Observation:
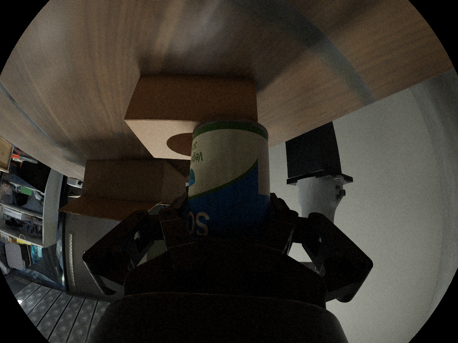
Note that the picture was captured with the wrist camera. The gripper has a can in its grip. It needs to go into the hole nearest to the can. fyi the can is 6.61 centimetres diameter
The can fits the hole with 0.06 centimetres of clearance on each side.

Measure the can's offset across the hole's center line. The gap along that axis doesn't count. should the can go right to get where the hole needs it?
no

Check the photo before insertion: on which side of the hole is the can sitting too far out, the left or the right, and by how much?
The right, 30.3 mm

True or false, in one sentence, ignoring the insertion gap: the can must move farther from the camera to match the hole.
True, it must move farther from the camera.
